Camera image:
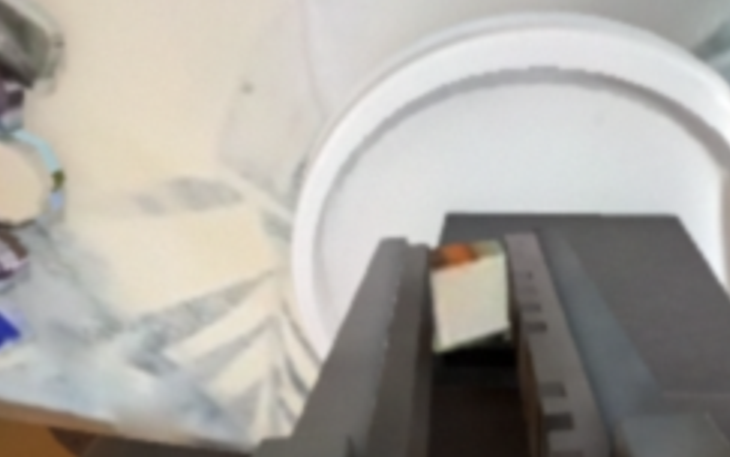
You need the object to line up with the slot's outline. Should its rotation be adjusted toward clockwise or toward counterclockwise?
It should be adjusted toward clockwise.
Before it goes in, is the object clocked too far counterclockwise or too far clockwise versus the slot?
counterclockwise
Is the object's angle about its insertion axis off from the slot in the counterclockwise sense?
Yes.
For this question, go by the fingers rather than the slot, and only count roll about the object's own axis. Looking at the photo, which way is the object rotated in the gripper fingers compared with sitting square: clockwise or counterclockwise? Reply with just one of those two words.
counterclockwise
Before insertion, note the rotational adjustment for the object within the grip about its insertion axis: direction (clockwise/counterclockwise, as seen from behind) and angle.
Clockwise, 15°
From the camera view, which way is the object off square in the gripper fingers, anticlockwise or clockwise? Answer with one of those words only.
anticlockwise
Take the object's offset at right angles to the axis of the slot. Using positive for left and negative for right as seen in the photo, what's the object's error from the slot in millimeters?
+1.7 mm
